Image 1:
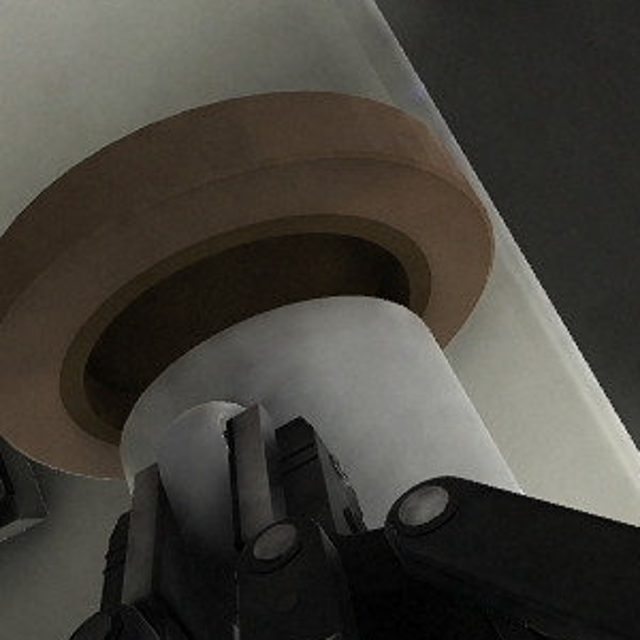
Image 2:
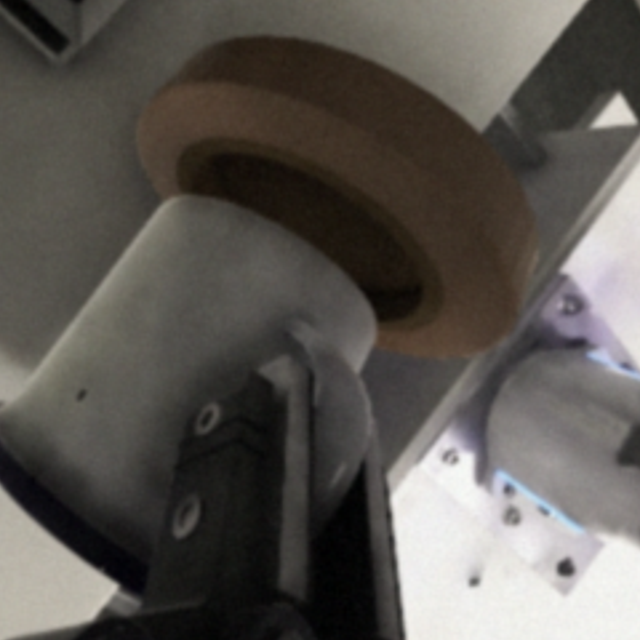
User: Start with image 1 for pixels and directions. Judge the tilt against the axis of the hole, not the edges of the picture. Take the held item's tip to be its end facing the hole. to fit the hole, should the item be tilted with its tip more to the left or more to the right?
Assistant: right

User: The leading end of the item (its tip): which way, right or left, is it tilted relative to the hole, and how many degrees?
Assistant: Left, 2°

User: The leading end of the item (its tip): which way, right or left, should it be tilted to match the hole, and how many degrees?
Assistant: Right, 2°

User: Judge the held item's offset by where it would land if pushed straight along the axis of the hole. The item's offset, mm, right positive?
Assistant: 1.1 mm

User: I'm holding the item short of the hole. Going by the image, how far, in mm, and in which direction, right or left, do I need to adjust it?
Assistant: 1.1 mm, left

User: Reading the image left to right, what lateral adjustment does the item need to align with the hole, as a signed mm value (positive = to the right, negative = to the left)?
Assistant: -1.1 mm

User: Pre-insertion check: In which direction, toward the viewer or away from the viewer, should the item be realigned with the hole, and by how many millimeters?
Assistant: Toward the viewer, 7.9 mm

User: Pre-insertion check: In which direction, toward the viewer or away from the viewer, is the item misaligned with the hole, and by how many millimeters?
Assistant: Away from the viewer, 7.9 mm
